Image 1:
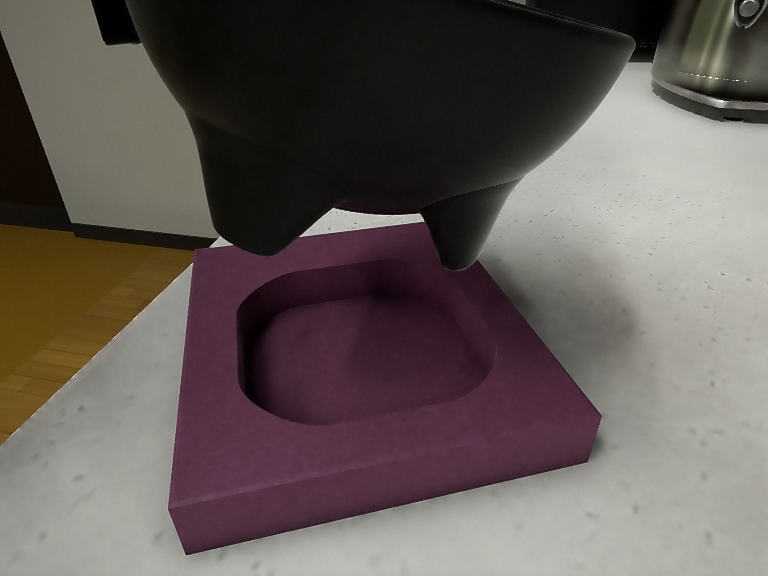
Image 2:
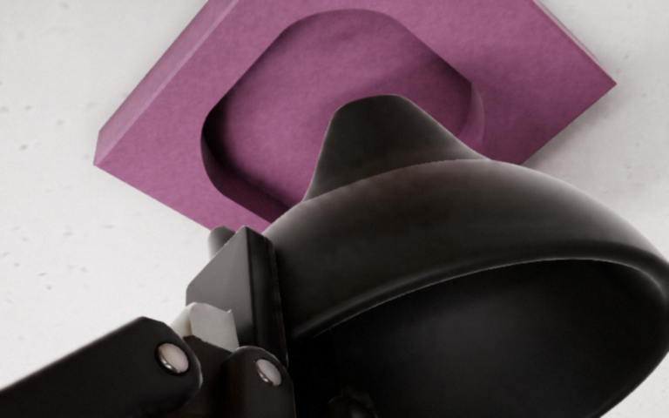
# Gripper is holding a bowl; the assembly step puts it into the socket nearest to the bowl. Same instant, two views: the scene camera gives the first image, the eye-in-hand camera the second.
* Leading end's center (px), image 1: [340, 203]
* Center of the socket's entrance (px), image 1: [360, 325]
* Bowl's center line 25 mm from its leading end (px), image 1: [356, 122]
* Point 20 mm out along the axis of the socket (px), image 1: [358, 276]
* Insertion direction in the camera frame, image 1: [0.01, 0.84, 0.55]
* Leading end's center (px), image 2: [364, 213]
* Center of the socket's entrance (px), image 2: [344, 141]
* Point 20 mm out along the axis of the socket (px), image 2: [353, 178]
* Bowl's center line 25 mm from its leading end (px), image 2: [392, 283]
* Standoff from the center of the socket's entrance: 0.0442 m
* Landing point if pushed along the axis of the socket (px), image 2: [344, 127]
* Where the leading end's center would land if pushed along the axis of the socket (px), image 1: [347, 320]
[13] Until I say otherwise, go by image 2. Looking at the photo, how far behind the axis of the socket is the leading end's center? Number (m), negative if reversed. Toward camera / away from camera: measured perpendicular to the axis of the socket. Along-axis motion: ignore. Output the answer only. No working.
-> -0.0056
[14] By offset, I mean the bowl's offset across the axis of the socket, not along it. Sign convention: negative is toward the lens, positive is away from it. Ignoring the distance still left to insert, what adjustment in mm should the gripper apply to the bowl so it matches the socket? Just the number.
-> 5.6
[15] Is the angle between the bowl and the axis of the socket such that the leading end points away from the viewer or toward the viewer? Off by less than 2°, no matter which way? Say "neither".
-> Toward
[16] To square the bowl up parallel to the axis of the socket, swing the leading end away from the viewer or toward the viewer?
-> Away
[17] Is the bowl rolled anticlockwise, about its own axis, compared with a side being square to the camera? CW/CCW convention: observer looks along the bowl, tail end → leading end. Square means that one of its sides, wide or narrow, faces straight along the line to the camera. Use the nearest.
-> Yes
